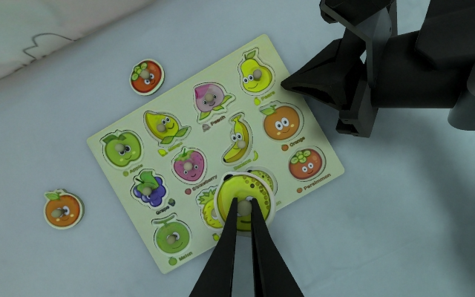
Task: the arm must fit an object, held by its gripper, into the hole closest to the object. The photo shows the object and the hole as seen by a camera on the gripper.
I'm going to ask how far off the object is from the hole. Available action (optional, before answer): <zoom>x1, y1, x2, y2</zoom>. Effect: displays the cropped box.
<zoom>170, 120, 300, 250</zoom>
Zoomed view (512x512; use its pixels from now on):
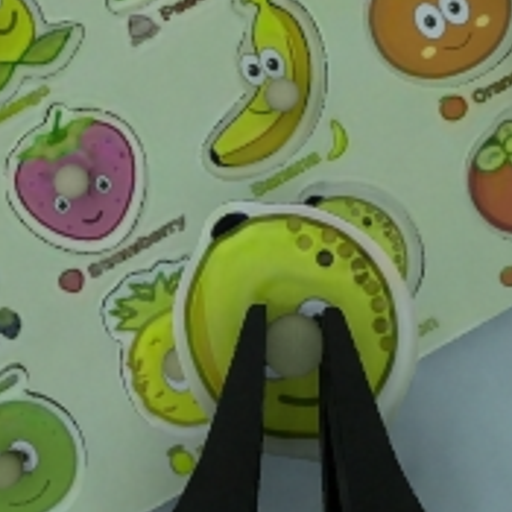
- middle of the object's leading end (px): (293, 326)
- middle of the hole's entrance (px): (351, 258)
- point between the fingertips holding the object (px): (294, 319)
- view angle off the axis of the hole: 15.0°
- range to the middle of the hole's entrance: 23.2 cm
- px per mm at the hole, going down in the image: 2.8
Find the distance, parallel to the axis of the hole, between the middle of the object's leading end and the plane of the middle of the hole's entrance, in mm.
Unclear from nearly end-on: probably 74 to 99 mm. A side view would settle it.
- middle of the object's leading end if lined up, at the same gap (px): (401, 364)
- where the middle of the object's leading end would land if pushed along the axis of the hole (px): (287, 235)
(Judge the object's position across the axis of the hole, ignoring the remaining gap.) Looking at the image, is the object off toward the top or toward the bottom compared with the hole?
It's off toward the top of the image.
